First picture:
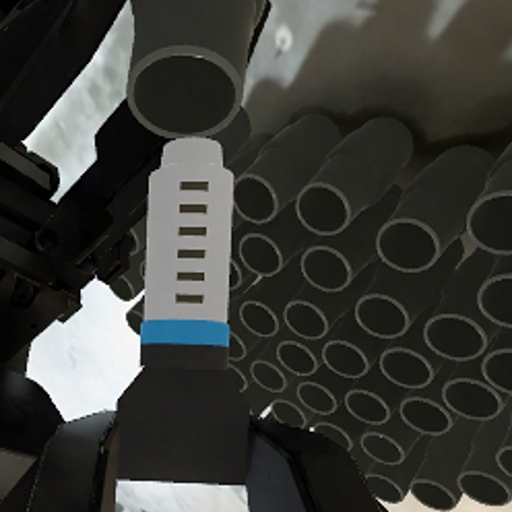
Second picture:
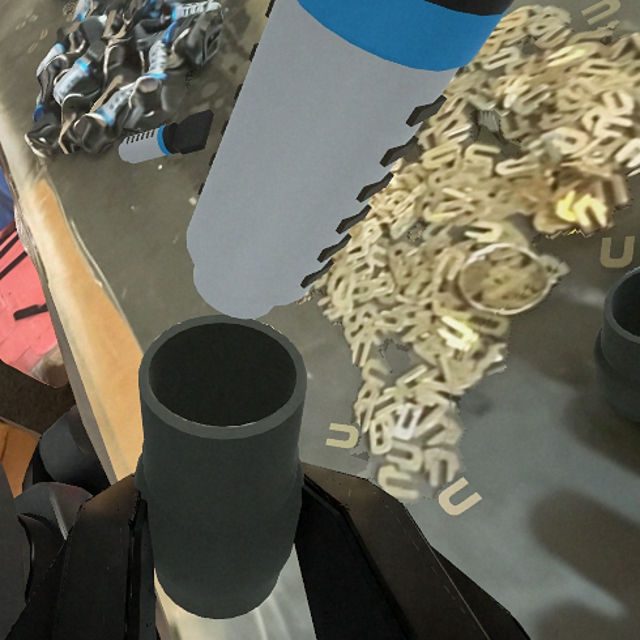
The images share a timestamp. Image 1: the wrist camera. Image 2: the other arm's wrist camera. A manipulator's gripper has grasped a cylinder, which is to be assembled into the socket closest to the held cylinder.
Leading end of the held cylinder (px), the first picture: (192, 148)
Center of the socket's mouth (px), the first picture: (183, 100)
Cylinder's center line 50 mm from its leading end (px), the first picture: (180, 436)
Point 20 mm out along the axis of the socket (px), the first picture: (170, 193)
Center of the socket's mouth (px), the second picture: (222, 367)
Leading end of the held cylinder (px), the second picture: (235, 284)
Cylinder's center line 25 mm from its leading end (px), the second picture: (343, 76)
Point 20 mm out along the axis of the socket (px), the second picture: (224, 224)
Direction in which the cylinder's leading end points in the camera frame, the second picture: [-0.28, 0.55, 0.79]
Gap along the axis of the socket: 10.9 mm
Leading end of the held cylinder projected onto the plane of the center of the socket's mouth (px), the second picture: (233, 354)
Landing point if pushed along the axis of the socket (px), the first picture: (198, 99)
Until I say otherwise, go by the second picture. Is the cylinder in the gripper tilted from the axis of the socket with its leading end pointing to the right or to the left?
Left
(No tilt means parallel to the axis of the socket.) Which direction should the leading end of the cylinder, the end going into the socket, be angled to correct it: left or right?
right
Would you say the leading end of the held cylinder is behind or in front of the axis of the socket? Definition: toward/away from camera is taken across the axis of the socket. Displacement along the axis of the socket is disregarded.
Behind
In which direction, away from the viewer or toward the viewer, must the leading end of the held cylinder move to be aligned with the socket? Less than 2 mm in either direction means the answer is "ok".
Toward
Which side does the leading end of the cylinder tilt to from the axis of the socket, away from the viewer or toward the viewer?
Away
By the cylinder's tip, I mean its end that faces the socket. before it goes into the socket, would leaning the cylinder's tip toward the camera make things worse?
no
